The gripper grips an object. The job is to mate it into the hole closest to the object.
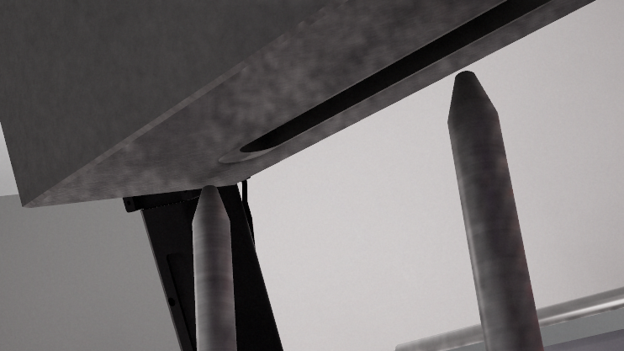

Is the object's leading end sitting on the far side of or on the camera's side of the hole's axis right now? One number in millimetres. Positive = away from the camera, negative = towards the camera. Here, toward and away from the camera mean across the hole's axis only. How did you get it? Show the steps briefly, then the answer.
Leading end at (318, 138), hole at (395, 72)
Gap along the axis ≈ 2.9 mm
Pushed straight in, it lands at (313, 122)
Its miss has a component of 19.0 px away from the camera
Scale that way ≈ 1.54 px/mm
Offset = 19.0 / 1.54 = 12.3 mm
Answer: +12.3

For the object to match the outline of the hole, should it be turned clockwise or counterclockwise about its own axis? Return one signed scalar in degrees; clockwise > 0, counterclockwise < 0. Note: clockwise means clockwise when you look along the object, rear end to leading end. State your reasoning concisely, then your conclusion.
Across its leading end, its midline runs from (203, 189) to (475, 69)
Matched to the hole, that would run from (205, 189) to (473, 68)
So it's rolled about 1° clockwise
Answer: -1

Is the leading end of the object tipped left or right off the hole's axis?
Right

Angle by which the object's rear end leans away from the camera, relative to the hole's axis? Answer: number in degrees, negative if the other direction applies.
-12

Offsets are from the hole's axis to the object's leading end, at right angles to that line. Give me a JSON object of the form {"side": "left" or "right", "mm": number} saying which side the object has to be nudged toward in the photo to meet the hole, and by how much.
{"side": "right", "mm": 14.7}

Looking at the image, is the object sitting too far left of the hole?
Yes

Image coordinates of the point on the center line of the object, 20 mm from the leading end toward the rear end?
(330, 255)

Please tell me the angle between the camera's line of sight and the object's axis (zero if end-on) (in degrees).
67

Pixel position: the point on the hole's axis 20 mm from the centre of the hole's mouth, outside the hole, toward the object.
(441, 199)

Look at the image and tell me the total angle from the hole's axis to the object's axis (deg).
16
